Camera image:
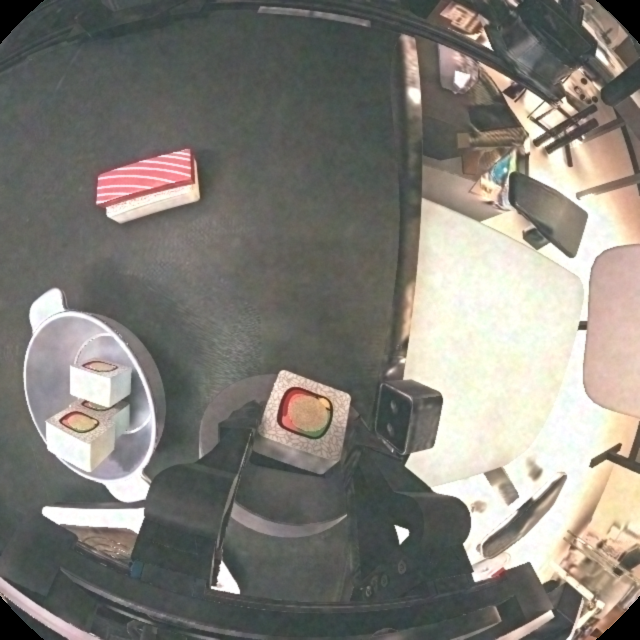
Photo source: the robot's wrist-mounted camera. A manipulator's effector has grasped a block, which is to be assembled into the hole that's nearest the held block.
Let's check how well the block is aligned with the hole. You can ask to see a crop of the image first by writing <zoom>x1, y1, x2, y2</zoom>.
<zoom>210, 360, 360, 510</zoom>
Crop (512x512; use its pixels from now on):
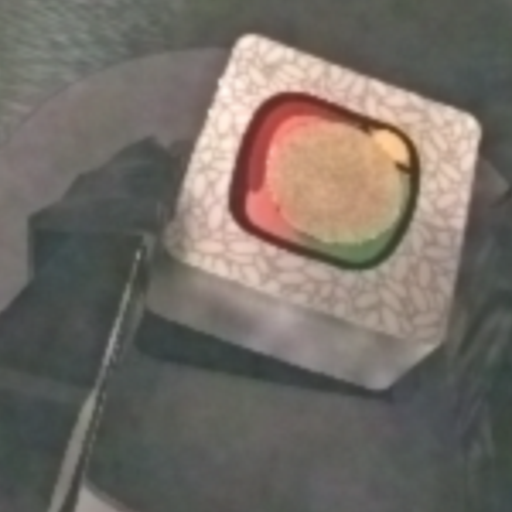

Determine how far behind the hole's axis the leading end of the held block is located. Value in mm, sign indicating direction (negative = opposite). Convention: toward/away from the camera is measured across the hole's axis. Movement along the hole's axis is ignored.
0.3

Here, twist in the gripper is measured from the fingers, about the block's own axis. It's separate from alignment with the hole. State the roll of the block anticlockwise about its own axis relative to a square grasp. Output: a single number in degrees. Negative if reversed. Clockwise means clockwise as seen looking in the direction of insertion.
-8

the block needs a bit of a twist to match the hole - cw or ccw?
ccw

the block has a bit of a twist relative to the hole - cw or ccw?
cw

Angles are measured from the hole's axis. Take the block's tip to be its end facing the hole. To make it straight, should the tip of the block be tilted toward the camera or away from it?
The tip should be tilted 11° toward the camera.

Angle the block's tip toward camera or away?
toward

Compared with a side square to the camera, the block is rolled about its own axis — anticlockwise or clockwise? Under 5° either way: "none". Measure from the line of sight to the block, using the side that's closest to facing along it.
anticlockwise
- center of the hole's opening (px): (285,266)
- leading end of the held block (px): (296,245)
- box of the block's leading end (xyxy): [134, 104, 435, 395]
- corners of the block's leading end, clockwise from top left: (215,104), (435,185), (389,395), (134,308)
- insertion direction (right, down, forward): [-0.31, 0.81, 0.49]
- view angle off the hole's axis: 37°
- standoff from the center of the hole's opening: 5.6 mm
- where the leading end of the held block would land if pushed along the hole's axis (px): (287,265)
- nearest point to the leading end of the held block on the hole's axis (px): (294,245)
